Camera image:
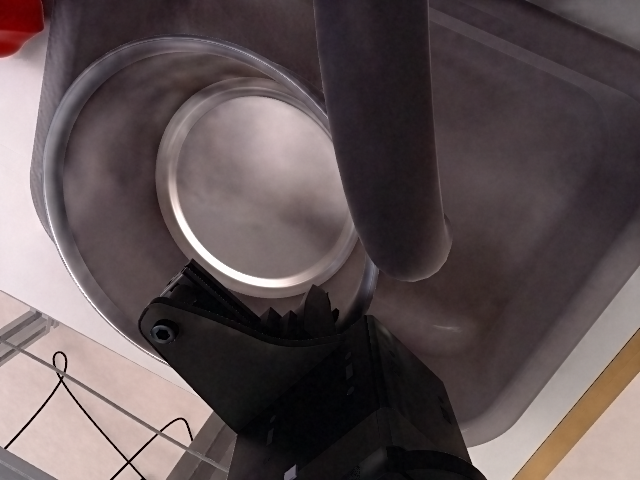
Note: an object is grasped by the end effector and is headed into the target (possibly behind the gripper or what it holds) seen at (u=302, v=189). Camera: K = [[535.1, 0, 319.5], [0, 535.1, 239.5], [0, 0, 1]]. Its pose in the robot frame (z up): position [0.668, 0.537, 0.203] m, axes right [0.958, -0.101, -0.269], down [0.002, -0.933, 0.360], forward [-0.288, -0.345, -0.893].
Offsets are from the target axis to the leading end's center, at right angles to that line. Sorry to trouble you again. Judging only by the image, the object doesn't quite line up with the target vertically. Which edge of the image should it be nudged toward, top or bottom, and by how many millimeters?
Top, 1.5 mm
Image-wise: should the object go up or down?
Up
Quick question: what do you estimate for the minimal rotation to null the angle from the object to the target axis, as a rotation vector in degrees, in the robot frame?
[3, 1, 0]
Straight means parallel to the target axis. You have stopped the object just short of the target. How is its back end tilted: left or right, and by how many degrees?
Left, 2°
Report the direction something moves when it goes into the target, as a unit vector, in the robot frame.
[0.00, 0.00, -1.00]
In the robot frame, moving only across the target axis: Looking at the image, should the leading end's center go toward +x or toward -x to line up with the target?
+x
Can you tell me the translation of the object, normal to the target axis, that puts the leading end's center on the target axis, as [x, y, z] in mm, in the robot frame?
[16.9, -0.3, 0.0]
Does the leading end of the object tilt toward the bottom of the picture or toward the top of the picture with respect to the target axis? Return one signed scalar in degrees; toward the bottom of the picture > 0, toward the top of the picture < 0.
+3
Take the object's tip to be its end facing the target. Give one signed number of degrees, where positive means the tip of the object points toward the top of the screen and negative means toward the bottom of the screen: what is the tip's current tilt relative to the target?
-3
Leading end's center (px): (259, 191)
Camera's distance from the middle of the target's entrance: 21.4 cm
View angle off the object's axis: 27 degrees
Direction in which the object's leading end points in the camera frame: [0.30, -0.30, 0.90]
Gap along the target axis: 3.5 mm
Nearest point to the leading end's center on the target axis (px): (299, 191)
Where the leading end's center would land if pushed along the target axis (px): (262, 189)
